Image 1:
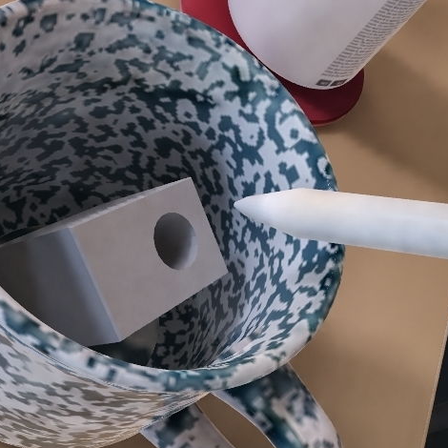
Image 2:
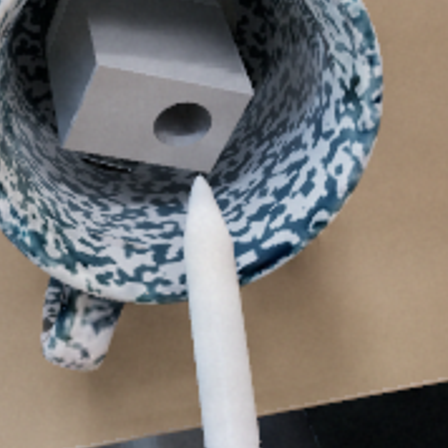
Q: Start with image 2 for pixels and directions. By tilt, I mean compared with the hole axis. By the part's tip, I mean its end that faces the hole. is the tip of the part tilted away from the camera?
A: no
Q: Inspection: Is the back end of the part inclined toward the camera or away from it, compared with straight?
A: The back end is inclined 18° away from the camera.
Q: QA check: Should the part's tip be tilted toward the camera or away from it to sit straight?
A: The tip should be tilted 18° away from the camera.
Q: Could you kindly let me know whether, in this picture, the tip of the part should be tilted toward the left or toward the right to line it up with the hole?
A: The tip should be tilted toward the left.
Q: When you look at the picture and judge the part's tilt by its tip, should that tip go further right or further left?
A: The tip should go further left.
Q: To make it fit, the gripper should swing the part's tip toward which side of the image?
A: Left
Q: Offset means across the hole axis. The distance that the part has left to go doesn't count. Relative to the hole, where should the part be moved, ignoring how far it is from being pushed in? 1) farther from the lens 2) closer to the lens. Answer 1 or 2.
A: 1
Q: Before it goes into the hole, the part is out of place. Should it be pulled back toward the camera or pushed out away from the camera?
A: Pushed out
